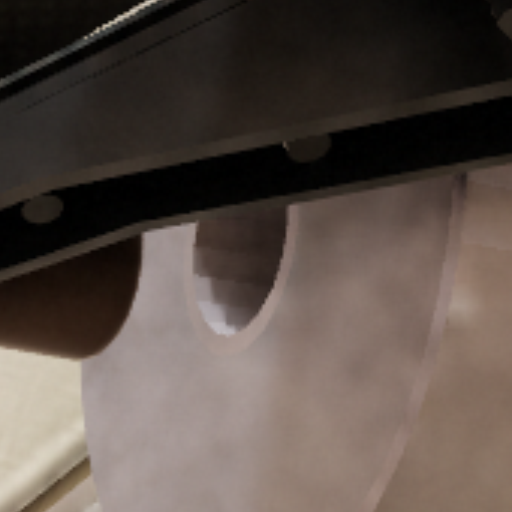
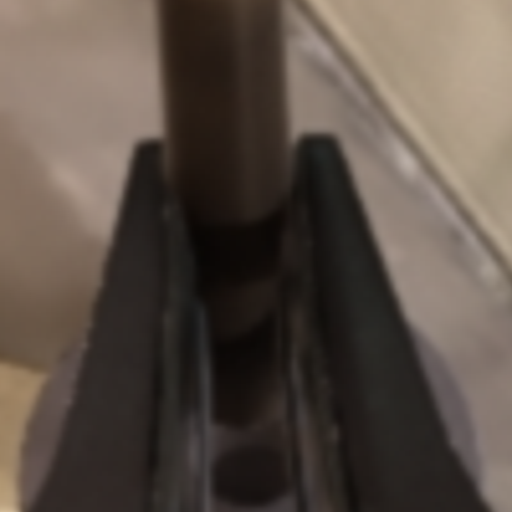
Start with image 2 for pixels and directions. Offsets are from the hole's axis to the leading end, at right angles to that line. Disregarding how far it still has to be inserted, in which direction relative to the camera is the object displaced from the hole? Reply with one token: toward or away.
away
